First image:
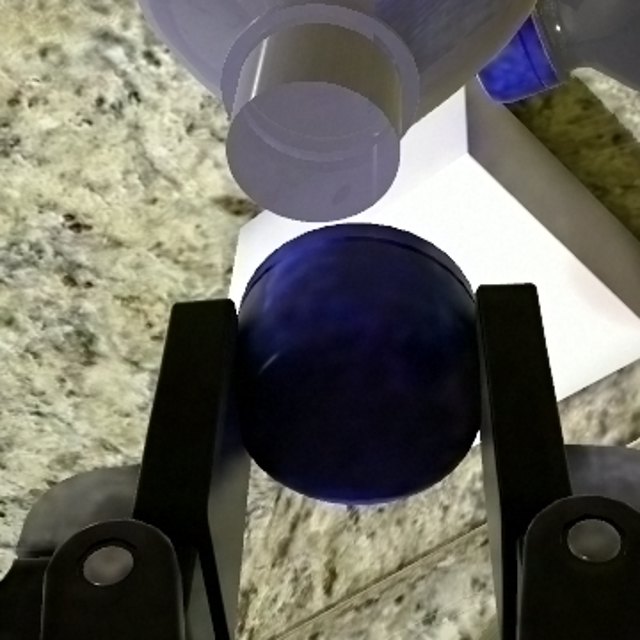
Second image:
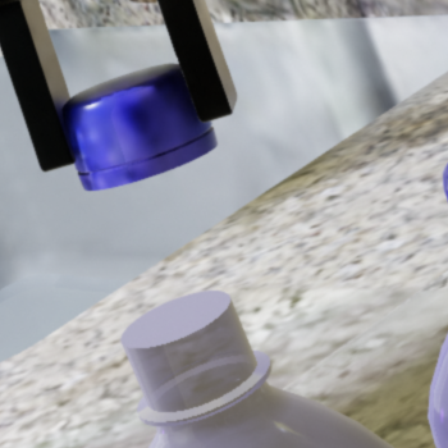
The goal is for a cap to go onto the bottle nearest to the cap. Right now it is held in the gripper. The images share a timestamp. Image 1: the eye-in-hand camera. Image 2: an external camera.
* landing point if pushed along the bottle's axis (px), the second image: (209, 308)
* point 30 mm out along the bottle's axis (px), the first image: (298, 292)
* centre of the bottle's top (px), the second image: (175, 318)
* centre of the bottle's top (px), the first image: (312, 155)
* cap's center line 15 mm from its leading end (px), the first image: (357, 399)
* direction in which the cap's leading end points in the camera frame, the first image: [0.04, -0.56, 0.83]
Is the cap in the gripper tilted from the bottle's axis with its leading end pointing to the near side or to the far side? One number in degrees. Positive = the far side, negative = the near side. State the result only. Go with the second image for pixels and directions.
-8
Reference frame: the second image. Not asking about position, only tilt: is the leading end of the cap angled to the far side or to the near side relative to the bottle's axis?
near side
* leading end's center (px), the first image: (358, 324)
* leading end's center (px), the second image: (150, 165)
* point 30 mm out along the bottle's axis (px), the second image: (125, 198)
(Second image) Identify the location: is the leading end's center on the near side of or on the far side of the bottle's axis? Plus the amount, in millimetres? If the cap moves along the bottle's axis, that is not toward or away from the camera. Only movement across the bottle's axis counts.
near side, 2.4 mm
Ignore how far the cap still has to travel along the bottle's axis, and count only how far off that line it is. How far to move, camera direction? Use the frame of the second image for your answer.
2.4 mm away from the camera.
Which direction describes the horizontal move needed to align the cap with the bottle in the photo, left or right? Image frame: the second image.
Left
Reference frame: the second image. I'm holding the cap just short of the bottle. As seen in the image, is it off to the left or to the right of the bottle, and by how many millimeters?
To the right, 7.7 mm
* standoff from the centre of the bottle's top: 35.3 mm
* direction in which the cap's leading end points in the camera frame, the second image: [0.32, 0.94, 0.14]
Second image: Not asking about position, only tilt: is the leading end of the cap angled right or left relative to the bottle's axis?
left
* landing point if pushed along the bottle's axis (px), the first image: (367, 158)
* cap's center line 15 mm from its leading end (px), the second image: (128, 100)
